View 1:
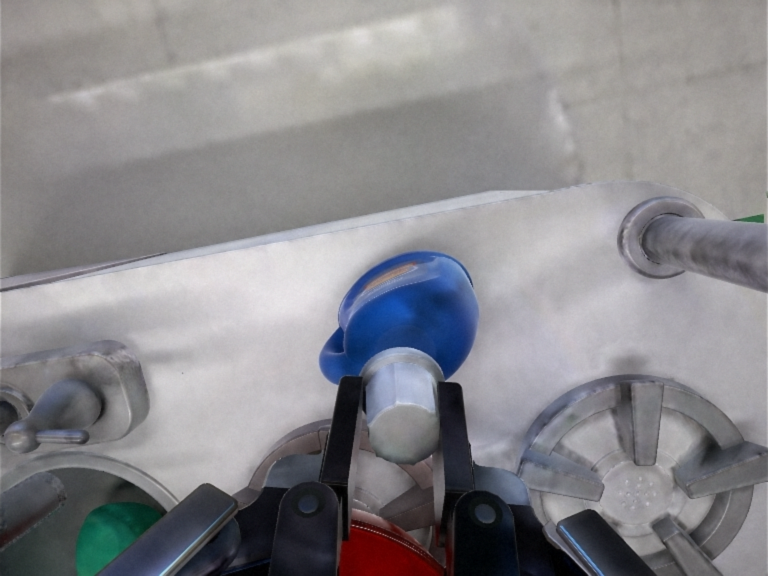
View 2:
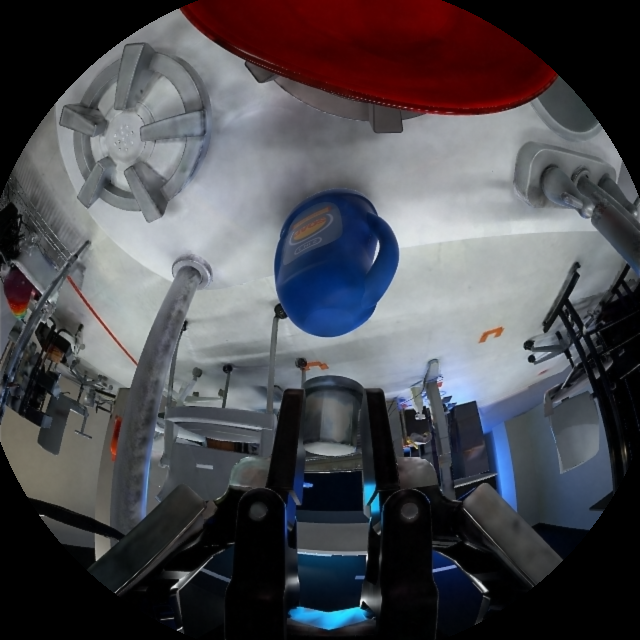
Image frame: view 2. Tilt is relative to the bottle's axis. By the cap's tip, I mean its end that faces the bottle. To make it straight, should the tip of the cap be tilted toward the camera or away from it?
The tip should be tilted 9.9° toward the camera.
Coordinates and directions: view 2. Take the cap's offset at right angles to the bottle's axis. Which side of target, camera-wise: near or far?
Far.
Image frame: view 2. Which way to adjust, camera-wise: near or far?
Near.
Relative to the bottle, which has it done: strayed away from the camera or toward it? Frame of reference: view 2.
away
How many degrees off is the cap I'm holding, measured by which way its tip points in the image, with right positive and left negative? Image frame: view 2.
5.1°
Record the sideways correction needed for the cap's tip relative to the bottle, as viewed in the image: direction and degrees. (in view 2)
Left, 5.1°
